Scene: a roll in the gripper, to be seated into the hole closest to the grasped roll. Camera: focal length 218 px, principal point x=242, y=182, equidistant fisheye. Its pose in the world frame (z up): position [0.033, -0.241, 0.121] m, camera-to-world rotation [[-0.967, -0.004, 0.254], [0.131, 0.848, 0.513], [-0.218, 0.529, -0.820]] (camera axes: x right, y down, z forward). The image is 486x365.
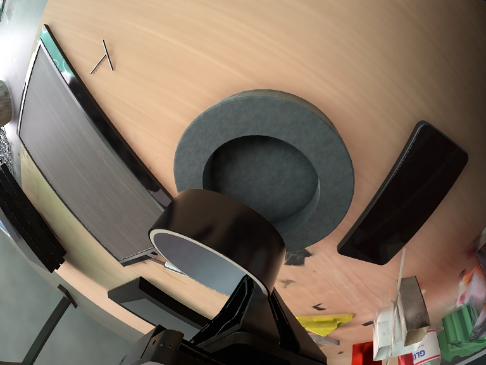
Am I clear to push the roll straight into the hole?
No. Swing the roll's back end 8° to the right and 14° toward the viewer, pivoting on its leading end. Move the roll 1.26 cm to the right and 2.29 cm toward the viewer. Then push it straight in.

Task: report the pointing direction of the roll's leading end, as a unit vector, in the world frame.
[-0.21, -0.17, -0.96]

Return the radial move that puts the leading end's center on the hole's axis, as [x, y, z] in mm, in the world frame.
[-20.3, -16.5, 0.0]

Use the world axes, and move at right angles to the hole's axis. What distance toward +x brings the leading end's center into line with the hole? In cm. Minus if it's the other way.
-2.03
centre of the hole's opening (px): x=259, y=192
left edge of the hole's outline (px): x=202, y=173
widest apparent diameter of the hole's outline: 119 px
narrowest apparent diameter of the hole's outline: 98 px
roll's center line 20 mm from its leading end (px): x=212, y=258
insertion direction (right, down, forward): [0.22, -0.53, 0.82]
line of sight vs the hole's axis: 36°
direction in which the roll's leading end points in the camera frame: [0.39, -0.66, 0.65]
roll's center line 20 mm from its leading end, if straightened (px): x=216, y=257
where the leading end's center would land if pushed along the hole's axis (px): x=235, y=209
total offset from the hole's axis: 2.62 cm
